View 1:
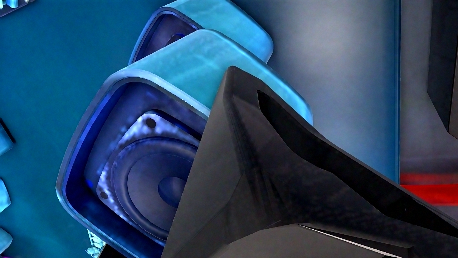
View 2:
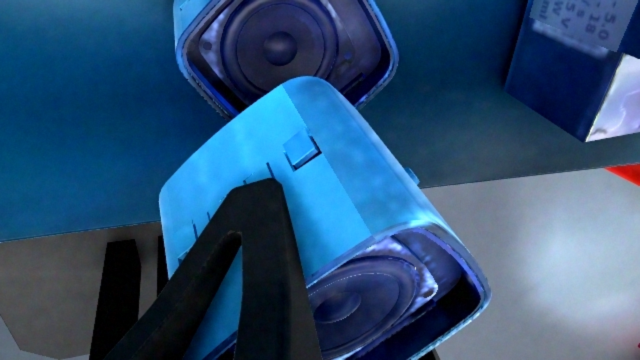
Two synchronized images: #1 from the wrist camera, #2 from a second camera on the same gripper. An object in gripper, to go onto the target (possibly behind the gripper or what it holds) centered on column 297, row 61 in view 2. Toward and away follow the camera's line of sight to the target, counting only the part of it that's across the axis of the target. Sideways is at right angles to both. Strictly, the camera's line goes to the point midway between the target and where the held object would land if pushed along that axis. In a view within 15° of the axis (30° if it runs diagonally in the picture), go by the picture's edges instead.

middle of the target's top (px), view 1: (183, 81)
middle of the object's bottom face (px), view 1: (221, 119)
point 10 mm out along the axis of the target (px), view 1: (176, 88)
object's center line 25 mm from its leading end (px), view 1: (206, 144)
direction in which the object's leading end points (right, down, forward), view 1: [0.24, -0.45, 0.86]
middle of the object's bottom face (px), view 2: (287, 185)
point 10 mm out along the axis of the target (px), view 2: (303, 70)
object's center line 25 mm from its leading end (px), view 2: (309, 234)
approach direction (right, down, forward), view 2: [-0.28, -0.57, 0.77]
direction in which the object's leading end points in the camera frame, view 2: [-0.35, -0.63, 0.69]
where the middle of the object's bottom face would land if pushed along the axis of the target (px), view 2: (269, 140)
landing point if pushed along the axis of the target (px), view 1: (239, 91)
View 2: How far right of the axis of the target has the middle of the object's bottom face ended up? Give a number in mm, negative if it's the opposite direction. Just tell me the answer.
-24.7
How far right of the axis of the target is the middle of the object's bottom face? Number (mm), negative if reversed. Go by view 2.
-24.7
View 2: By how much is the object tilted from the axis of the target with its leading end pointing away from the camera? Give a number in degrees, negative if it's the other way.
-7
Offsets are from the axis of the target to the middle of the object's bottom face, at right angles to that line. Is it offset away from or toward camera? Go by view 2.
Away
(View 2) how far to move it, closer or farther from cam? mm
closer, 26.6 mm
